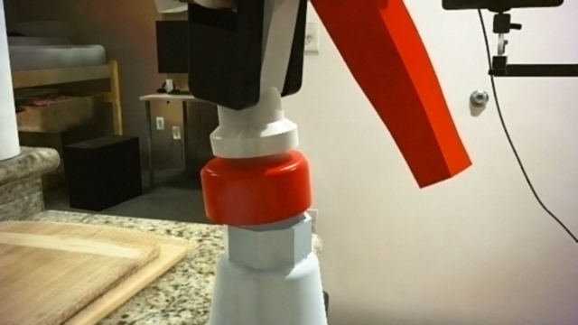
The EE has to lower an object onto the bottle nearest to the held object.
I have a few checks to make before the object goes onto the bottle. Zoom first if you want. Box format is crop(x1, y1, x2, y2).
crop(140, 70, 350, 280)
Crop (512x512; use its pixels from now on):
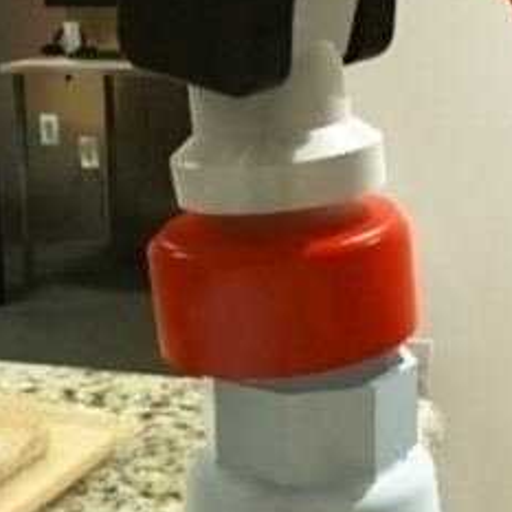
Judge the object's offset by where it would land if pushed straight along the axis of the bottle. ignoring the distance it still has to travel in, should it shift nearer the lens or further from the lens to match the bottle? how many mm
nearer the lens, 2.6 mm
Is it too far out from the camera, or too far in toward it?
Too far out from the camera, 2.6 mm.
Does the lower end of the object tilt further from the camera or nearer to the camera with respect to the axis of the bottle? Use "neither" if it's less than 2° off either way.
neither
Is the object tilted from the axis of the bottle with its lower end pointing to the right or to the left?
Right
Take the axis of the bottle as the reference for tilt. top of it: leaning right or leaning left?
left
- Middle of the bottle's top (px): (308, 356)
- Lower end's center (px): (290, 331)
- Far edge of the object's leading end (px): (290, 293)
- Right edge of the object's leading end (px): (418, 317)
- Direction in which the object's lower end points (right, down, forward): [0.10, 0.96, 0.25]
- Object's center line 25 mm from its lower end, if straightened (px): (287, 136)
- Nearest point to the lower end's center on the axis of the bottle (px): (308, 337)
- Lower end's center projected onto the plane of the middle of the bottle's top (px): (290, 350)
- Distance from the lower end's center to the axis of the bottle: 3.4 mm
